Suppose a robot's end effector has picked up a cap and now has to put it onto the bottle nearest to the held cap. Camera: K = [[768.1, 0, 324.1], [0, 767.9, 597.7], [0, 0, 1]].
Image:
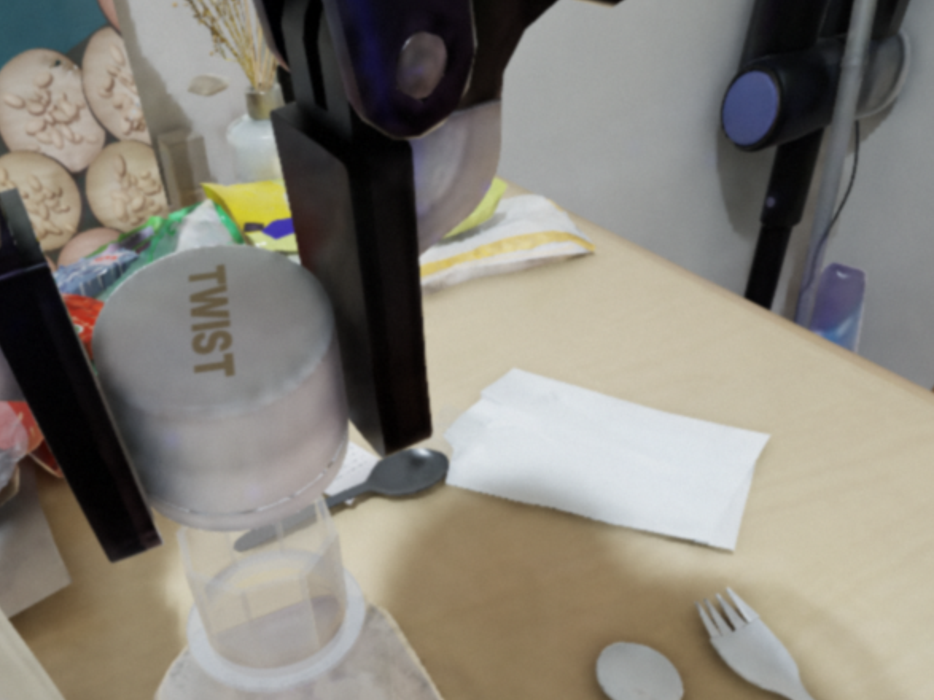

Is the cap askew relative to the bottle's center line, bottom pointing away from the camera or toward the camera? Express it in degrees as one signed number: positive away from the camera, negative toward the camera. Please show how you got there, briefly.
Bottom at x=237, y=439
20 mm back along its center line: x=211, y=330
If it were straight, that would be at x=206, y=309
The difference has a component of 17.5 px toward the camera
At about 3.96 px/mm, that's 17.5 / 3.96 = 4.4 mm
Its tail end leans asin(4.4 / 20) = 13° that way, so its bottom points away from the camera
Final answer: 13
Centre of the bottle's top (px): x=255, y=532
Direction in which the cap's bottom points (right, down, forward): [0.06, 0.48, 0.87]
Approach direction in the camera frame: [0.11, 0.66, 0.74]
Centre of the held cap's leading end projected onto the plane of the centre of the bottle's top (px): x=259, y=531
